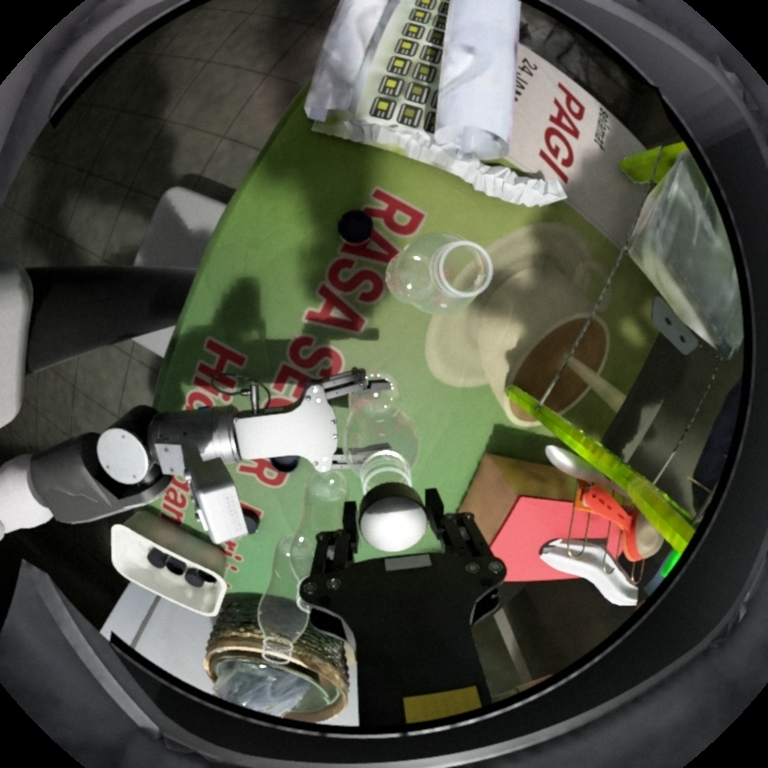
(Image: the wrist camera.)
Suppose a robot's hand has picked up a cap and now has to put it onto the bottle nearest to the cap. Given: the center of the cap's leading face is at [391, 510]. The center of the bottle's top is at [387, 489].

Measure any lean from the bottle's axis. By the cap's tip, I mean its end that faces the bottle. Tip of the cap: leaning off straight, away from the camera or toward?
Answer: Away
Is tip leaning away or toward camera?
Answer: away
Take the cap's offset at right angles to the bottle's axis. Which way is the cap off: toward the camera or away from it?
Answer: Away from the camera, 2 mm.
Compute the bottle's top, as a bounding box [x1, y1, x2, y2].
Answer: [362, 468, 412, 508]
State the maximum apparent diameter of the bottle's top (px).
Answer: 49 px
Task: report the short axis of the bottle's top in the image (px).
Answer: 40 px
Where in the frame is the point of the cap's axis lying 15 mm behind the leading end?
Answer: [393, 522]
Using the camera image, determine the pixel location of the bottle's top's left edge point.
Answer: [363, 492]
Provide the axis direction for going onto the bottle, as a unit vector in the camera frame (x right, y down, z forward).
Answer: [-0.07, -0.28, 0.96]
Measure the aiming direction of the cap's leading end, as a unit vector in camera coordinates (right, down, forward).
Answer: [-0.06, -0.14, 0.99]
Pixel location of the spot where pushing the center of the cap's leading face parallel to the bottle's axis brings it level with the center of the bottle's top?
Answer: [388, 491]
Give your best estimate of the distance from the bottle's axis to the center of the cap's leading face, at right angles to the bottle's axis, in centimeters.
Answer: 0.2 cm
